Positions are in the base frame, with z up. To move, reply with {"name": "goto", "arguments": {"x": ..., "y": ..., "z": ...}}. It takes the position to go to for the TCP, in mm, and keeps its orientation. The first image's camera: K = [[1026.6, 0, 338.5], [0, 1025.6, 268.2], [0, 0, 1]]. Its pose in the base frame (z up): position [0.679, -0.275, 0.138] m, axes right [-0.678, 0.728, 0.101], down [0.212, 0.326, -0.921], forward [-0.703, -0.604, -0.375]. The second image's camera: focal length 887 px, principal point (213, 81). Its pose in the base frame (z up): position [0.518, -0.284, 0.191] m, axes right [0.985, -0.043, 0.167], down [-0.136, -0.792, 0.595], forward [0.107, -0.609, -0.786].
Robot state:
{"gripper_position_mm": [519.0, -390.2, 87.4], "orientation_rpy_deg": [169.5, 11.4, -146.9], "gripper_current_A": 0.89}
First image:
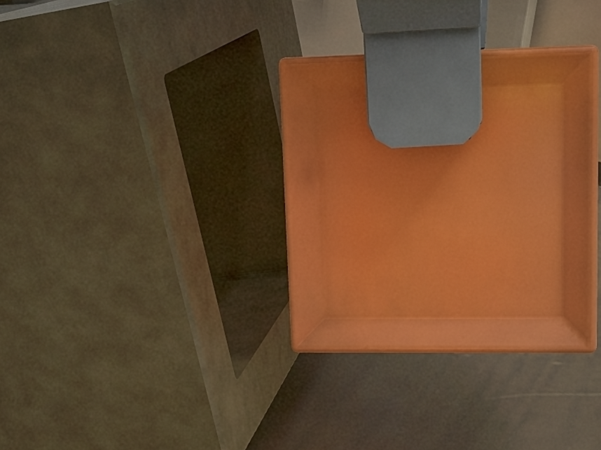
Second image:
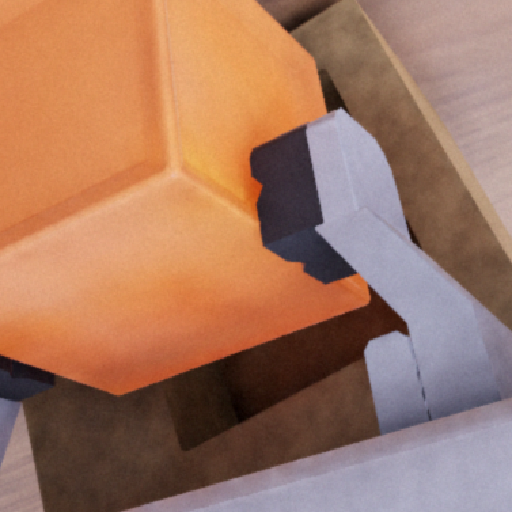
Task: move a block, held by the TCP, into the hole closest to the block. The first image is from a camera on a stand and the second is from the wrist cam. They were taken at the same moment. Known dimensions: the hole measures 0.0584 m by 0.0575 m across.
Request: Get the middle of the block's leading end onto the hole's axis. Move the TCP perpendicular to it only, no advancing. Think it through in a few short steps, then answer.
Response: Now at [519.0, -390.2, 87.4]
Move by [1.2, -0.2, 2.6]
x: 519.0 + 1.2 = 520.2
y: -390.2 - 0.2 = -390.4
z: 87.4 + 2.6 = 90.0
Answer: {"name": "goto", "arguments": {"x": 520.2, "y": -390.4, "z": 90.0}}
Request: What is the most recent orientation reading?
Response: [169.5, 11.4, -146.9]
